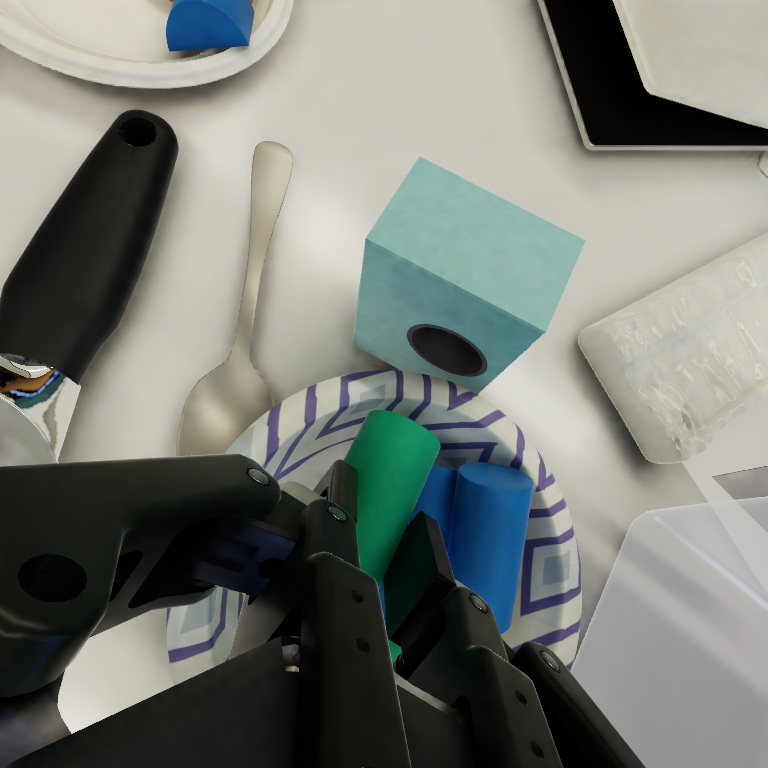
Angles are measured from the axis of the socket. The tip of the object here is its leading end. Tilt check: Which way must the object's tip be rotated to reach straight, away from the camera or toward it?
The tip must be rotated 3° toward the camera.
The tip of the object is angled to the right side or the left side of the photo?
It is angled to the left side.
